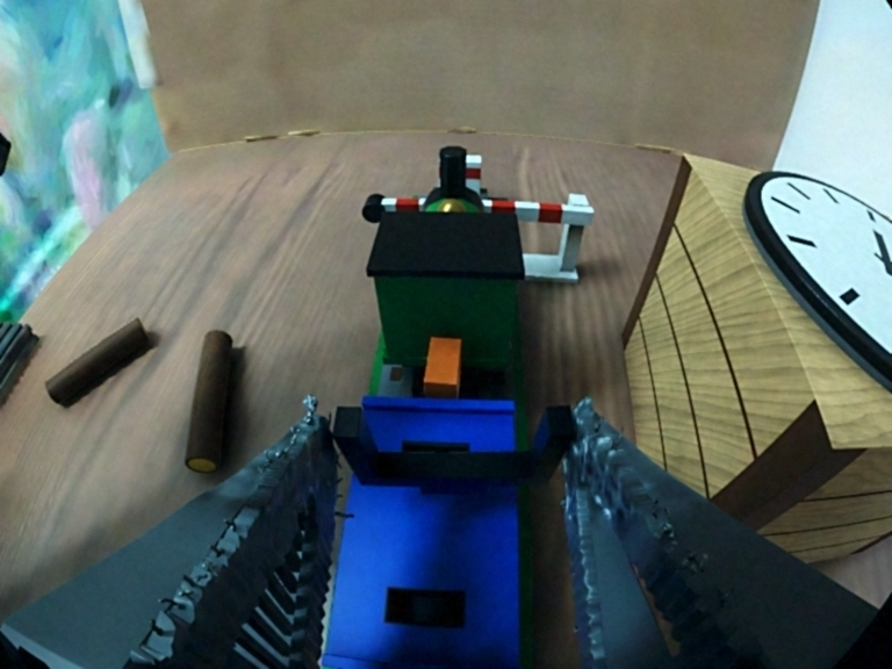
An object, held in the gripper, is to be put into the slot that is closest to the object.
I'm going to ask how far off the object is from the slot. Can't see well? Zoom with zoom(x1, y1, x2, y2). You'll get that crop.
zoom(350, 330, 600, 580)
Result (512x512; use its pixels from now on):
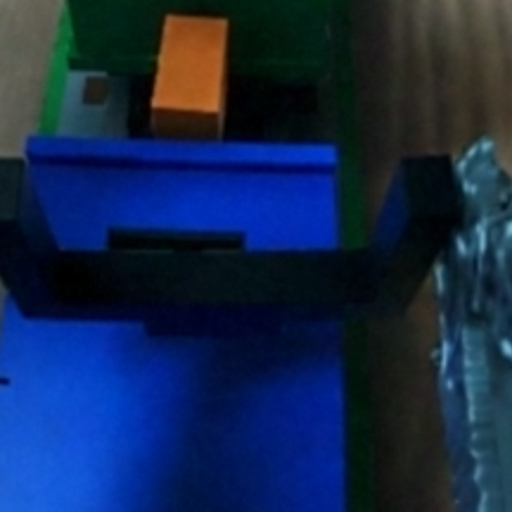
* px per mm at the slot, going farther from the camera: 5.3
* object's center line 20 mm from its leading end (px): [213, 268]
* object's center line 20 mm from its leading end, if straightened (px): [215, 258]
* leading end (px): [213, 317]
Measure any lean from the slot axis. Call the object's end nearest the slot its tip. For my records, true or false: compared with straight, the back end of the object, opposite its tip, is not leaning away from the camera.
True
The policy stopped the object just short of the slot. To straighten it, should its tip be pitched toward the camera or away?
Its tip should be pitched toward the camera.
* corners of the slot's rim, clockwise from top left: [112, 232], [239, 237], [237, 289], [107, 283]
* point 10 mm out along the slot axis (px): [172, 233]
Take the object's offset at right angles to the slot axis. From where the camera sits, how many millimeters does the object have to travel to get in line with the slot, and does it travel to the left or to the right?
6.1 mm, to the left
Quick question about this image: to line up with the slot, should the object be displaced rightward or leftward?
It should be displaced leftward.
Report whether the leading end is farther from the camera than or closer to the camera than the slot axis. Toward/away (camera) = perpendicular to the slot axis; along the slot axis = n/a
closer
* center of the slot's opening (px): [174, 260]
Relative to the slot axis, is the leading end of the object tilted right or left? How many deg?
1° right
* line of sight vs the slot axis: 26°
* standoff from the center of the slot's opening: 1.08 cm
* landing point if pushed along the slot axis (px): [213, 342]
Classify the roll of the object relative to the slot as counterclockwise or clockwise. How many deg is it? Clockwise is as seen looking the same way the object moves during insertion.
2° counterclockwise
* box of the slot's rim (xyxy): [107, 232, 239, 289]
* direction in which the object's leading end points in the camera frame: [0.02, 0.62, 0.79]
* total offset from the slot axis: 1.63 cm
